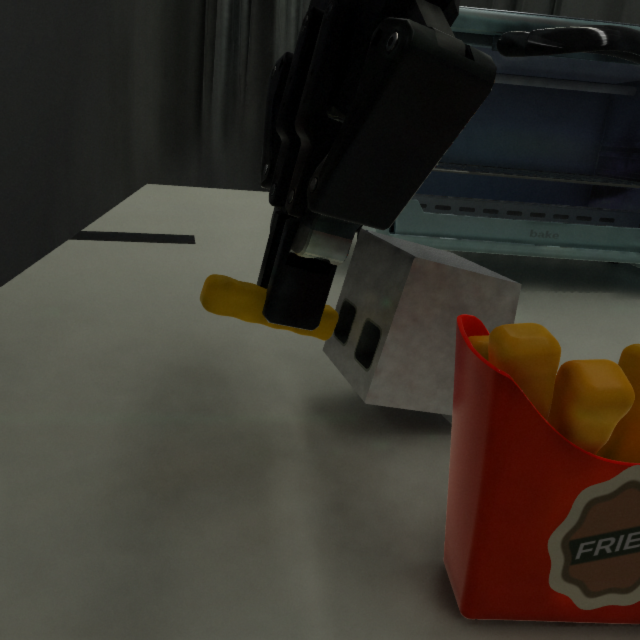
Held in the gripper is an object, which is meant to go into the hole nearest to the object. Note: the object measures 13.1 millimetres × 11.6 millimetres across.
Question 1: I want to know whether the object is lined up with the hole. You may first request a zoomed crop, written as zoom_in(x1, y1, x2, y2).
zoom_in(210, 240, 400, 430)
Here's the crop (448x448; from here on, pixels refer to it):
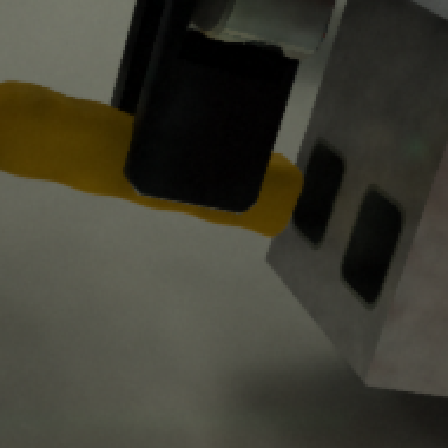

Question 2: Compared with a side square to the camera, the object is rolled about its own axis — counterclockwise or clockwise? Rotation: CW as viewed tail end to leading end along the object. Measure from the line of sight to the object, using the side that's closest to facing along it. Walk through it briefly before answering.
Across its leading end, its midline runs from (276, 229) to (301, 166)
Square to the camera, that would run from (280, 232) to (298, 164)
So it's rolled about 15° clockwise
=> Clockwise

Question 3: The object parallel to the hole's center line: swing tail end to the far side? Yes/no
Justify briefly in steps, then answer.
If it were straight, the object would be seen about 66° from end-on
It's seen about 64° from end-on
Its tail end leans 66 - 64 = 2° to the near side, so its leading end points to the far side
=> Yes

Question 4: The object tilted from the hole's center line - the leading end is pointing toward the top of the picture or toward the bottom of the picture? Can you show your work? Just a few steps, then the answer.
Leading end at (289, 198)
30 mm back along its center line: (122, 154)
If it were straight, that would be at (118, 165)
The difference has a component of 11.9 px toward the top of the picture
At about 6.36 px/mm, that's 11.9 / 6.36 = 1.9 mm
Its tail end leans asin(1.9 / 30) = 4° that way, so its leading end points toward the bottom of the picture
=> Down

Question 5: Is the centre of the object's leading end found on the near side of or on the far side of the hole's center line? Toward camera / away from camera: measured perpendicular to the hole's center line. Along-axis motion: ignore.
Near side

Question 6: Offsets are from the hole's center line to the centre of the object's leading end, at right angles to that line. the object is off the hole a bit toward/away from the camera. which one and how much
toward, 7.2 mm

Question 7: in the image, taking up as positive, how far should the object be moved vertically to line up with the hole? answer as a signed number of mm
+1.9 mm

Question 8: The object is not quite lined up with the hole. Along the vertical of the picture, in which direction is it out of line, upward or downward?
Downward

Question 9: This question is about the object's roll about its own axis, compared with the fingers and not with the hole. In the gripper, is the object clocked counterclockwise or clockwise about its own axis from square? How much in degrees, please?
Clockwise, 2°

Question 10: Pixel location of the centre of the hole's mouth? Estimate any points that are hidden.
(317, 192)

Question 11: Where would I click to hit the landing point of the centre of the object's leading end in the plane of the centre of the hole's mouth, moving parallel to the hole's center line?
(333, 206)

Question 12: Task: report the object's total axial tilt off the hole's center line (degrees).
4°
